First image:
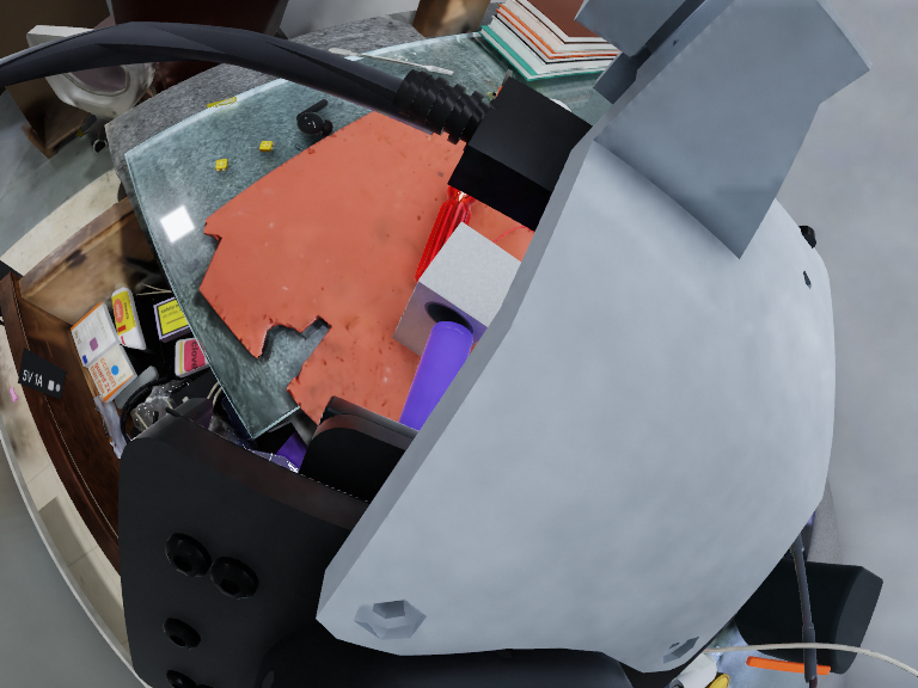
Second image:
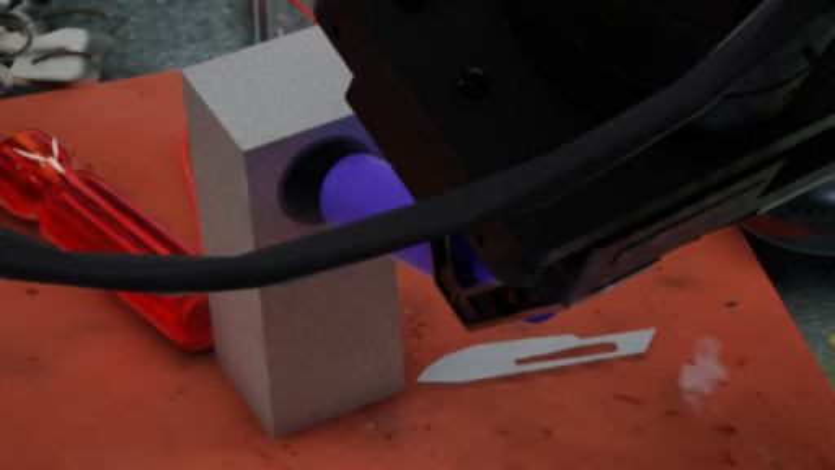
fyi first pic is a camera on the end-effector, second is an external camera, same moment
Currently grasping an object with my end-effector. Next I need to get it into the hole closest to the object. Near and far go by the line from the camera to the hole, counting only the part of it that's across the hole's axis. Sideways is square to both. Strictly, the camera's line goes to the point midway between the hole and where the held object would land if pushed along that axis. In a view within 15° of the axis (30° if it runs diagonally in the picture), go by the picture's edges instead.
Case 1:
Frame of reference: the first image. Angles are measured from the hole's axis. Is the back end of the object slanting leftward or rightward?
It slants rightward.
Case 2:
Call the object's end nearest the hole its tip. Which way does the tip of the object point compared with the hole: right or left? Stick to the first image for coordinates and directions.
Left
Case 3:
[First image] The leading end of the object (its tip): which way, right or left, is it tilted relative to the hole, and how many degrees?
Left, 11°
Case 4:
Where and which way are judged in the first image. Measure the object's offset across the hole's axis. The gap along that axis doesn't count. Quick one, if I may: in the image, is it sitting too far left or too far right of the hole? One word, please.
right
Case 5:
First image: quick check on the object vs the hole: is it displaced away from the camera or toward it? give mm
away from the camera, 4 mm
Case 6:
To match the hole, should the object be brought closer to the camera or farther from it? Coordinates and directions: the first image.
Closer
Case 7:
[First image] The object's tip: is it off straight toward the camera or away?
Away, by 14°.
